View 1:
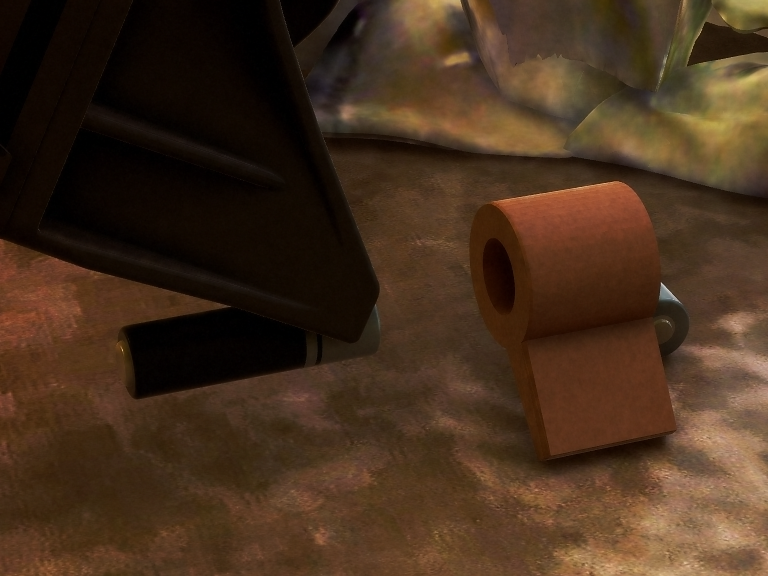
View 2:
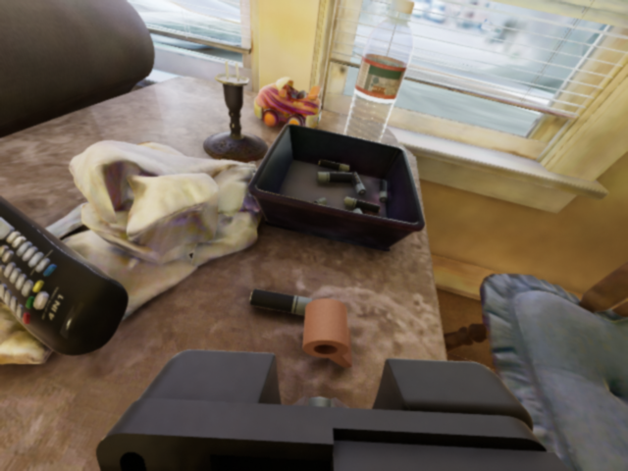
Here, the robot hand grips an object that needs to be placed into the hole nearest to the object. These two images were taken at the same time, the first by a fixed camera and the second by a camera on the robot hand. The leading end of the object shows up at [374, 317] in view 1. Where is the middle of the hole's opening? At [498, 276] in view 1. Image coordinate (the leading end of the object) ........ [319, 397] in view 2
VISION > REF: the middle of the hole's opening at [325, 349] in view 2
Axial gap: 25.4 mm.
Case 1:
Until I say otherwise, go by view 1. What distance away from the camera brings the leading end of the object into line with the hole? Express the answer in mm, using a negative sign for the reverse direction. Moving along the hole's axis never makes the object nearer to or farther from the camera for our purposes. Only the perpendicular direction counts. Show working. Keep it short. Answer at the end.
View 1: leading end at [374, 317], hole at [498, 276]
View 2: leading end at [319, 397], hole at [325, 349]
Let g be the gap along the axis, d the offset away from view 1's camera, and s the offset downward in view 1
s ≈ 3.6 mm
In view 1 it looks 25.1 mm out along the axis: 0.93 g + 0.37 d = 25.1
In view 2 it looks -2.9 mm across the axis (right is positive): -0.95 d + 0.31 s = -2.9
Solving: g = 25.3 mm, d = 4.2 mm
Answer: -4.2

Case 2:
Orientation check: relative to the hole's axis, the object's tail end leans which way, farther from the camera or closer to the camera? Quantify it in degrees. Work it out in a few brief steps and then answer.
If it were straight, the object would be seen about 71° from end-on
It's seen about 72° from end-on
Its tail end leans 72 - 71 = 1° farther from the camera, so its leading end points closer to the camera
Answer: Farther, 1 degree

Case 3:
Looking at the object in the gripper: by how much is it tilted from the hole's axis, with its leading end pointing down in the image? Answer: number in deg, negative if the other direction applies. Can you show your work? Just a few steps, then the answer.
Leading end at [374, 317]
50 mm back along its center line: [124, 364]
If it were straight, that would be at [124, 362]
The difference has a component of 1.7 px down in the image
At about 5.35 px/mm, that's 1.7 / 5.35 = 0.3 mm
Its tail end leans asin(0.3 / 50) = 0° that way
Answer: 0
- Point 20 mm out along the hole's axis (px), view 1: [403, 293]
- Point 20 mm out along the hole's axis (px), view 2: [325, 385]
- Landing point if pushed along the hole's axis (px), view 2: [321, 352]
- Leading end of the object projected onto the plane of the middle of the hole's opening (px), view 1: [493, 296]
